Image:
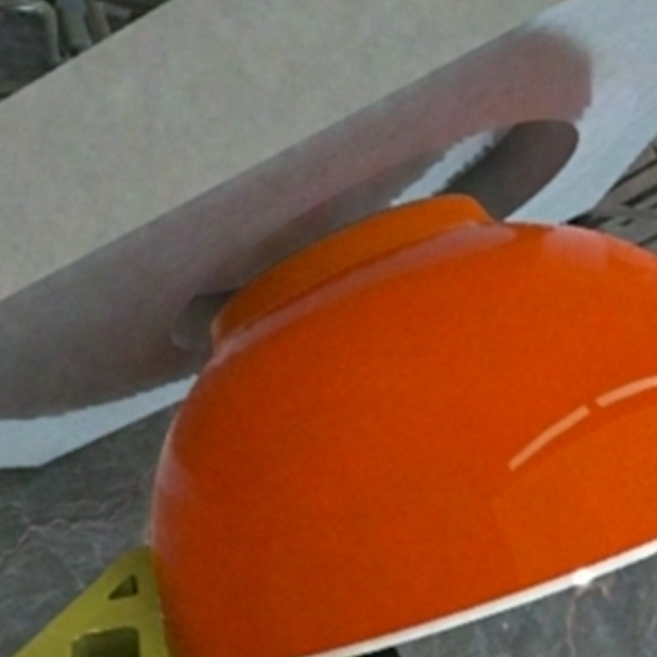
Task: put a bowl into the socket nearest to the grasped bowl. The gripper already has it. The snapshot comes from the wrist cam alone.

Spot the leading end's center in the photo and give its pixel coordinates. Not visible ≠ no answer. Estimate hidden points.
[338, 273]

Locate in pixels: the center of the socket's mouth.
[363, 257]

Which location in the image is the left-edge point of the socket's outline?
[183, 348]

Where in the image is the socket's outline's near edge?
[340, 192]

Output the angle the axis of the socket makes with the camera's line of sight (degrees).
76

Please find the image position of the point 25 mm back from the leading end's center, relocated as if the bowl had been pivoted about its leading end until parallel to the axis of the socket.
[391, 391]

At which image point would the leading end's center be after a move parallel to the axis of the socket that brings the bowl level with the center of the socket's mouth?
[332, 258]

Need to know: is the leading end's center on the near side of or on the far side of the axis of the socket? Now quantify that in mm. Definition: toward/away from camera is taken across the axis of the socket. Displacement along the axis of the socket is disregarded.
10.5 mm to the near side

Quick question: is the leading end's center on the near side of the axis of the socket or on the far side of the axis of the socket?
near side

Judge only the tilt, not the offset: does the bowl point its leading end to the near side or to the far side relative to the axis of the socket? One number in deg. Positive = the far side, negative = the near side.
1

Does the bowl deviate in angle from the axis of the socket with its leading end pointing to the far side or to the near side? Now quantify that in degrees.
1° to the far side

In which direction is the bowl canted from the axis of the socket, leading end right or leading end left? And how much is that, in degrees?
1° right
